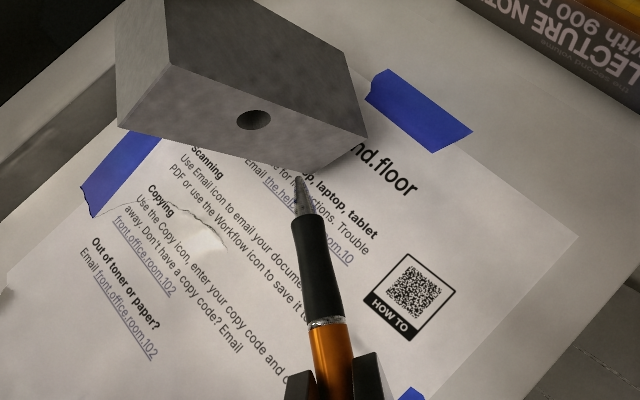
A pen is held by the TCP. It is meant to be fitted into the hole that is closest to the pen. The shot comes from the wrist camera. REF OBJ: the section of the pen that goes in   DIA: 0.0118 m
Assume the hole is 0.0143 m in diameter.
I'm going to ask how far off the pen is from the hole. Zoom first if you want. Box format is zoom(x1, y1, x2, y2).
zoom(110, 0, 400, 290)
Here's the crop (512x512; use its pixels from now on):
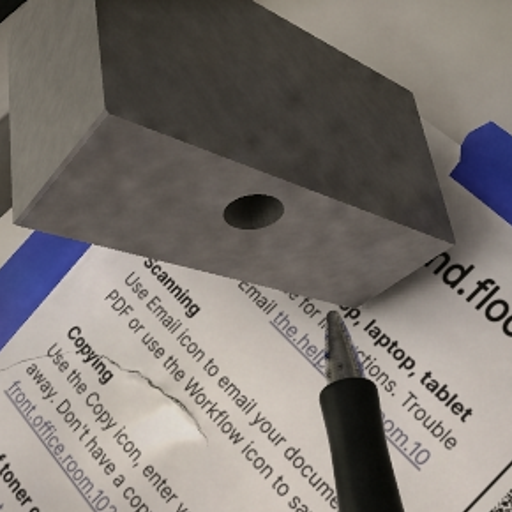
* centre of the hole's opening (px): (253, 212)
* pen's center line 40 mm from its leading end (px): (368, 495)
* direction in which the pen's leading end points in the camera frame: [-0.19, -0.86, 0.47]
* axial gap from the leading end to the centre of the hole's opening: 33.7 mm
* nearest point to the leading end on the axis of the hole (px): (276, 341)
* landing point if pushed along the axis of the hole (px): (305, 180)
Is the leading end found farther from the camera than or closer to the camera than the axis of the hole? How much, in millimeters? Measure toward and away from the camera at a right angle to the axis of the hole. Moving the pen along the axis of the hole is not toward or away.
closer, 9.0 mm
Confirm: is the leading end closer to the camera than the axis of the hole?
yes
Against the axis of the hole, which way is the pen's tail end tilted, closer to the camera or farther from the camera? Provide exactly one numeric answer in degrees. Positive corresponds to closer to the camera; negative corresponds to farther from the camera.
+6
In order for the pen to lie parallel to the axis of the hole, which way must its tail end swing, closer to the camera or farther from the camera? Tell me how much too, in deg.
farther, 6 degrees
